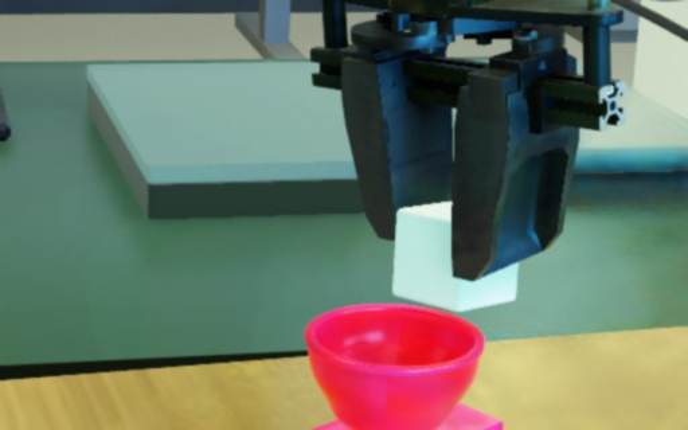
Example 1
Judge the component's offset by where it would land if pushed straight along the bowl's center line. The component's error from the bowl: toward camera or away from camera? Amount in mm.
Away from camera, 2 mm.
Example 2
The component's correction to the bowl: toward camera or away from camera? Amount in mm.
Toward camera, 2 mm.
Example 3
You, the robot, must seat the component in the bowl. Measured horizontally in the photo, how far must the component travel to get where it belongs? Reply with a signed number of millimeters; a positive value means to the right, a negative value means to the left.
-15 mm
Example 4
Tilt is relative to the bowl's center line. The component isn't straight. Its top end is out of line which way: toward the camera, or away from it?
away
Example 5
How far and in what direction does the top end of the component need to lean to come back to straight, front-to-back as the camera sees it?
7° toward the camera
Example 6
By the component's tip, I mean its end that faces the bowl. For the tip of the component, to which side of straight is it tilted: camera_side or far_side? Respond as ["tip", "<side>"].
["tip", "camera_side"]
